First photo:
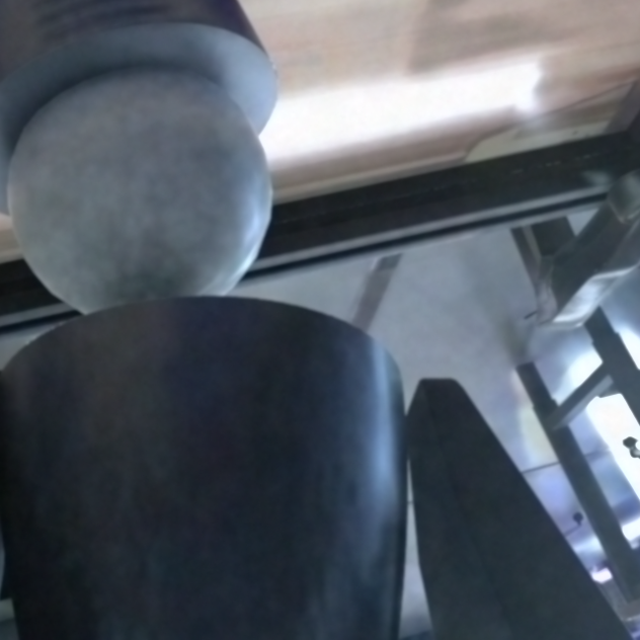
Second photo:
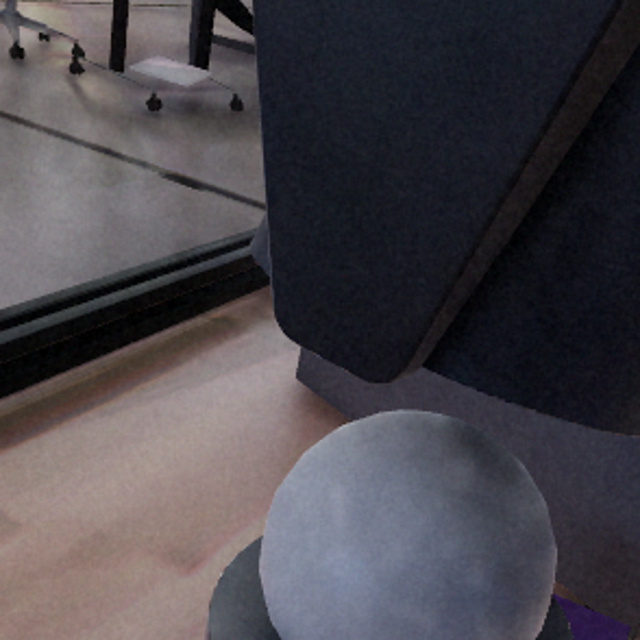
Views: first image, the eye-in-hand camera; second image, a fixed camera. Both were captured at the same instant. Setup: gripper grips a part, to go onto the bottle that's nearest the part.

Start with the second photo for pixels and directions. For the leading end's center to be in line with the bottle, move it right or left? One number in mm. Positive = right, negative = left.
0.5
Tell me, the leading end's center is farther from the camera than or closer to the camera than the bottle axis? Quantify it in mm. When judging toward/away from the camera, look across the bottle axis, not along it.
0.3 mm farther
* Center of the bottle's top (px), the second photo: (439, 432)
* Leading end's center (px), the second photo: (459, 330)
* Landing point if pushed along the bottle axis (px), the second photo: (434, 429)
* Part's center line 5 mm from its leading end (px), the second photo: (480, 285)
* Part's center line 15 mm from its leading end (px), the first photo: (202, 542)
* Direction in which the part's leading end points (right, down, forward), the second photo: [-0.39, 0.88, 0.27]
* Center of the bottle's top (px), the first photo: (173, 307)
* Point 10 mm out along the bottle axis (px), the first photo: (195, 386)
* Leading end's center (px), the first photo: (197, 403)
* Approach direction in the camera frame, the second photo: [-0.21, 0.87, 0.45]
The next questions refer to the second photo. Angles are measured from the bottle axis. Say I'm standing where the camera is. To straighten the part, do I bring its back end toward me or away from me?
Toward
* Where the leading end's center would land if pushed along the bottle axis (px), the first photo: (171, 310)
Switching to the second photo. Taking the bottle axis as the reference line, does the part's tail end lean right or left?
Right
